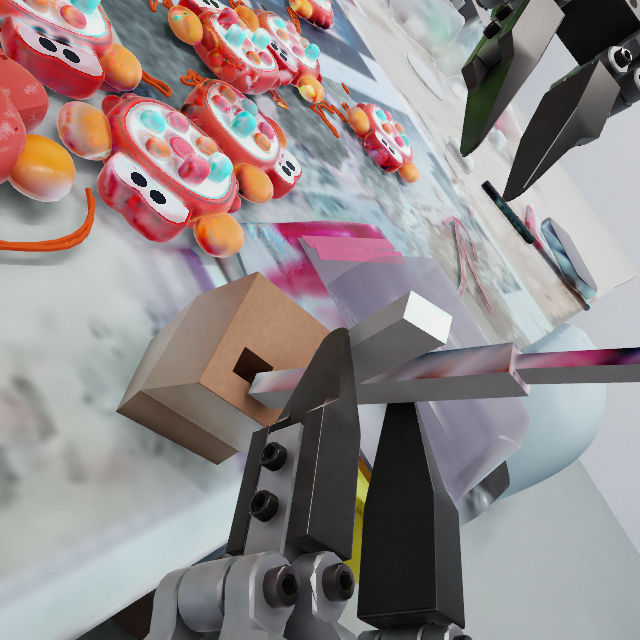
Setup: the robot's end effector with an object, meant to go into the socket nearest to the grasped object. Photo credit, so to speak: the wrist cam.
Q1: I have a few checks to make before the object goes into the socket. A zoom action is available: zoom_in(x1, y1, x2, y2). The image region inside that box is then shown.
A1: zoom_in(170, 330, 310, 470)
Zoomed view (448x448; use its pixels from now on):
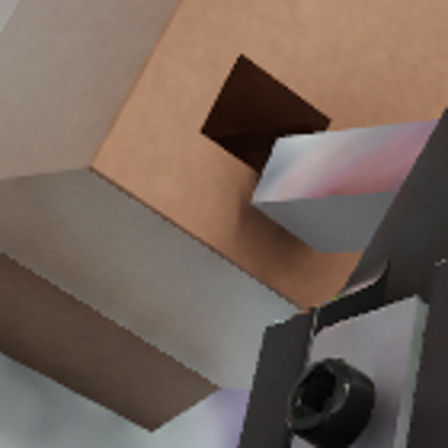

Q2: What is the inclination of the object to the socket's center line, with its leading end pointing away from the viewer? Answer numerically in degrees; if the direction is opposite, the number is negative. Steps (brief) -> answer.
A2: Leading end at [298, 196]
10 mm back along its center line: [361, 191]
If it were straight, that would be at [350, 191]
The difference has a component of 11.2 px away from the viewer
At about 7.89 px/mm, that's 11.2 / 7.89 = 1.4 mm
Its rear end leans asin(1.4 / 10) = 8° that way, so its leading end points toward the viewer
Answer: -8

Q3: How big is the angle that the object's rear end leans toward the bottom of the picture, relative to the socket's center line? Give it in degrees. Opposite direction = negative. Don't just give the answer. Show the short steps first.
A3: Leading end at [298, 196]
10 mm back along its center line: [361, 191]
If it were straight, that would be at [350, 191]
The difference has a component of 1.9 px toward the bottom of the picture
At about 9.65 px/mm, that's 1.9 / 9.65 = 0.2 mm
Its rear end leans asin(0.2 / 10) = 1° that way, so its leading end points toward the top of the picture
Answer: 1

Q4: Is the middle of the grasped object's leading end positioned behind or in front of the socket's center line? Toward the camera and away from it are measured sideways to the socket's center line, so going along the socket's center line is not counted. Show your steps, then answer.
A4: Leading end at [298, 196], socket at [267, 125]
Gap along the axis ≈ 2.8 mm
Pushed straight in, it lands at [284, 197]
Its miss has a component of 9.3 px away from the viewer
Scale that way ≈ 7.76 px/mm
Offset = 9.3 / 7.76 = 1.2 mm
Answer: behind

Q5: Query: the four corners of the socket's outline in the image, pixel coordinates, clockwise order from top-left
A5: [240, 52], [332, 120], [294, 198], [198, 131]

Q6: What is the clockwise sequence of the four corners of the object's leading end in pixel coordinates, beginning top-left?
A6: [277, 138], [344, 189], [318, 253], [249, 202]

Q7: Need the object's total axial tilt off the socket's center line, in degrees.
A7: 8°
